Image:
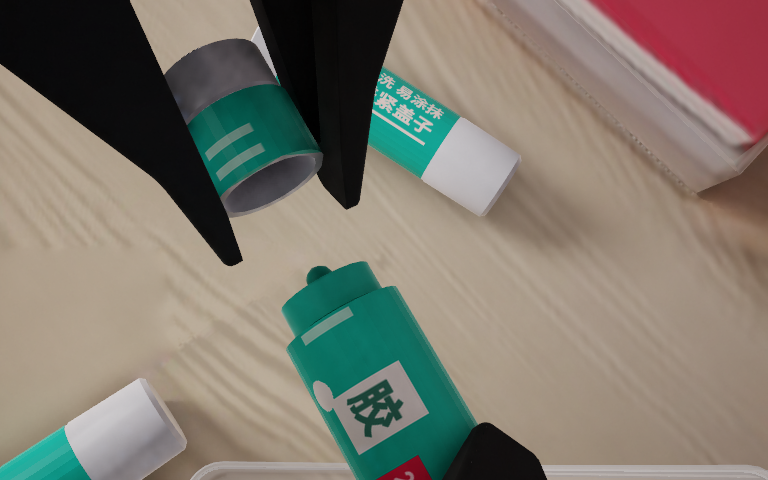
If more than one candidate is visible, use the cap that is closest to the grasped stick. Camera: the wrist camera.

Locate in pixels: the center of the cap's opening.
x=270, y=184
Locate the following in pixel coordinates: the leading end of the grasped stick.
x=313, y=267
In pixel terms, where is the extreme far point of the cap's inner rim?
x=278, y=198
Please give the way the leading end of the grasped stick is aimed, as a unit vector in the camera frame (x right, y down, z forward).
[-0.50, -0.83, 0.23]
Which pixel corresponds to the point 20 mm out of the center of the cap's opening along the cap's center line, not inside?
x=317, y=267
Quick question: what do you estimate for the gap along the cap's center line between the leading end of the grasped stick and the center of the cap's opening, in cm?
1.98
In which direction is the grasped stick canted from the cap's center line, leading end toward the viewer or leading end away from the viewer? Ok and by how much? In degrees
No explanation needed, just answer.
2° away
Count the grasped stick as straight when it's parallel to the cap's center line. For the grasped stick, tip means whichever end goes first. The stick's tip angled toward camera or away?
away
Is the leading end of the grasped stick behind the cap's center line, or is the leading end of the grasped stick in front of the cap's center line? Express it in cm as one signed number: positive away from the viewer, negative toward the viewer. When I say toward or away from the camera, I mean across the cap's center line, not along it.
-0.04
